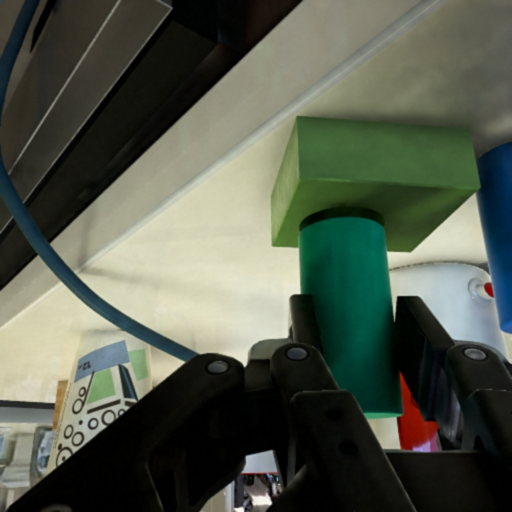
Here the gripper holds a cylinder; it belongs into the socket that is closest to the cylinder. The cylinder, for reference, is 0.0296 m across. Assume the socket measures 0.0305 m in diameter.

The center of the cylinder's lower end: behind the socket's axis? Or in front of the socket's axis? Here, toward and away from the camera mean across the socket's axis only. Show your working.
Leading end at (340, 234), socket at (341, 225)
Gap along the axis ≈ 5.4 mm
Pushed straight in, it lands at (339, 220)
Its miss has a component of 6.0 px toward the viewer
Scale that way ≈ 1.18 px/mm
Offset = 6.0 / 1.18 = 5.1 mm
Final answer: in front
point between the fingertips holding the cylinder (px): (348, 324)
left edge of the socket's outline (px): (299, 229)
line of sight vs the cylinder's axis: 67 degrees
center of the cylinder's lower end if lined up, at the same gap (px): (342, 239)
